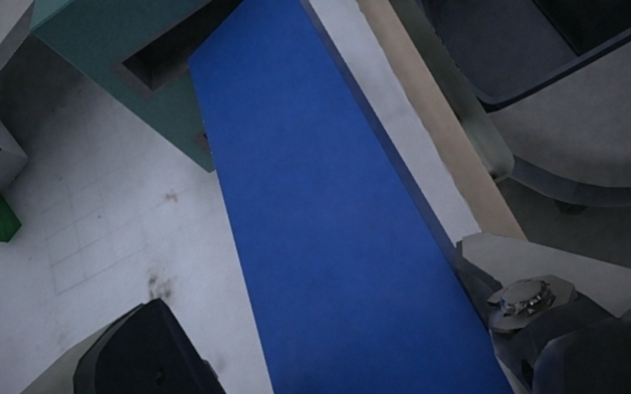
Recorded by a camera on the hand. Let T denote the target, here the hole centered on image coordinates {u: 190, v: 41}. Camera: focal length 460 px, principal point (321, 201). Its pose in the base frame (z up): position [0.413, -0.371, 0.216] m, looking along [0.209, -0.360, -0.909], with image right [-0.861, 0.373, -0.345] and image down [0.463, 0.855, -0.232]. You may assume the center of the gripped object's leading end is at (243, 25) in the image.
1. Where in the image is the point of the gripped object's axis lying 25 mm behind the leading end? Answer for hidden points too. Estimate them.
(259, 63)

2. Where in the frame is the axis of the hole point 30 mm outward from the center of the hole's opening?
(199, 90)

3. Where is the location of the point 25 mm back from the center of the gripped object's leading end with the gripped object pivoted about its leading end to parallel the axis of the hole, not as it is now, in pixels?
(255, 63)

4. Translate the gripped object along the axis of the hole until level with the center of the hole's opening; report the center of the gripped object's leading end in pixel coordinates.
(242, 22)

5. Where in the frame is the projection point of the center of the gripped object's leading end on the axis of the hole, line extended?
(191, 44)

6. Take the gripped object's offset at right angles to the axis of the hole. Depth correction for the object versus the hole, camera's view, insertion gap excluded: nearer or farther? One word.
farther

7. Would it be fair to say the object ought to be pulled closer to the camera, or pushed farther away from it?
pushed

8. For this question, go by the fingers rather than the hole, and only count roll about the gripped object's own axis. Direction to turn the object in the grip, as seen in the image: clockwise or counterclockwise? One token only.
clockwise

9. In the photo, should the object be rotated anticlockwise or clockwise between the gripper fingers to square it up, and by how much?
It should be rotated 14° clockwise between the fingers.

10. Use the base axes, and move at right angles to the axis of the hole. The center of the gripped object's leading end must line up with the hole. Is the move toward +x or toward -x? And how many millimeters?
21 mm +x

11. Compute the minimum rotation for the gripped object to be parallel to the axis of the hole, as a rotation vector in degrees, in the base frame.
[2, 1, -2]

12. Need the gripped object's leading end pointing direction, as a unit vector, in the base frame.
[0.04, -0.97, -0.23]

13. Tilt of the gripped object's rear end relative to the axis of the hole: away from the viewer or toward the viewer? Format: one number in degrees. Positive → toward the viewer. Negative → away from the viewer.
-1

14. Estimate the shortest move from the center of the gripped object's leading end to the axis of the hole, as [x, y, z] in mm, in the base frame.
[20.7, -1.4, 4.9]

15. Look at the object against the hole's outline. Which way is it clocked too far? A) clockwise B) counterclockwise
B

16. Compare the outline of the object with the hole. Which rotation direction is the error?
Counterclockwise

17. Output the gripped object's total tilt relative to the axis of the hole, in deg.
3
